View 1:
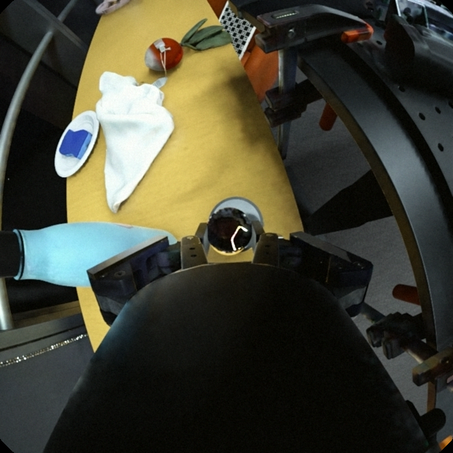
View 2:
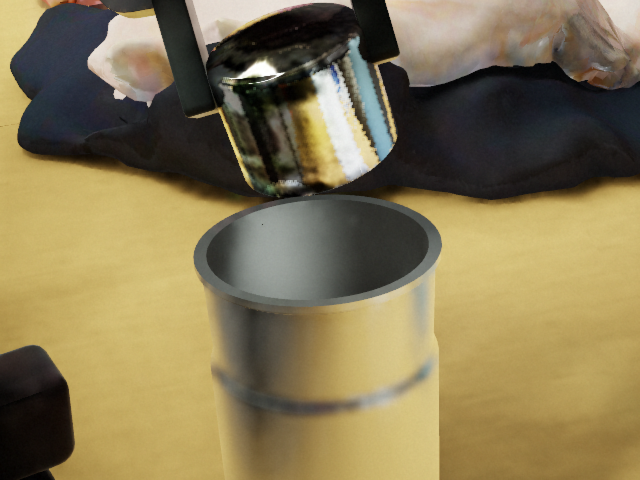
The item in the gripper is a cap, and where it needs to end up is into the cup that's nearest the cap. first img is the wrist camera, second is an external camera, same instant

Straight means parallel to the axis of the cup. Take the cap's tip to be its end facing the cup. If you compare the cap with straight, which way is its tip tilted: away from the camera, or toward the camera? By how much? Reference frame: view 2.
Away from the camera, 5 degrees

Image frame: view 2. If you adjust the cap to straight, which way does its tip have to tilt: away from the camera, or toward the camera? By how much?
Toward the camera, 5 degrees

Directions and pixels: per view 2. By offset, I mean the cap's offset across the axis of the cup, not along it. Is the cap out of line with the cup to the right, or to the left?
right

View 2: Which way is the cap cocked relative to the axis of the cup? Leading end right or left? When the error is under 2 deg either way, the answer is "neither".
Right

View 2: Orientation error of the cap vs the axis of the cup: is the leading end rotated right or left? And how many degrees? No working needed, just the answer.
Right, 14 deg

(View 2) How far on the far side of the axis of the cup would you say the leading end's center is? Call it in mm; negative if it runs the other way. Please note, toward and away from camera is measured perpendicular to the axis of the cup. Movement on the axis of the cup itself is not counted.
11.6

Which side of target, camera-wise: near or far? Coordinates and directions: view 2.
Far.
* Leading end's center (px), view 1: [228, 235]
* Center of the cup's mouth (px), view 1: [235, 224]
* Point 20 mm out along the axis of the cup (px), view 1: [231, 222]
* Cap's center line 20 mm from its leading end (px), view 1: [229, 231]
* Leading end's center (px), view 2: [321, 153]
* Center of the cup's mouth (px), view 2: [317, 250]
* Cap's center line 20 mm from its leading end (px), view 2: [294, 79]
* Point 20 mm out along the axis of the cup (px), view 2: [312, 171]
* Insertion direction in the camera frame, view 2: [0.06, 0.90, 0.44]
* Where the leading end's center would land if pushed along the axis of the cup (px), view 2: [325, 227]
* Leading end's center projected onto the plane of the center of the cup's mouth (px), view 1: [232, 235]

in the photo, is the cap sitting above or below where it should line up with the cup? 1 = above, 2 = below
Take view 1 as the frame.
2
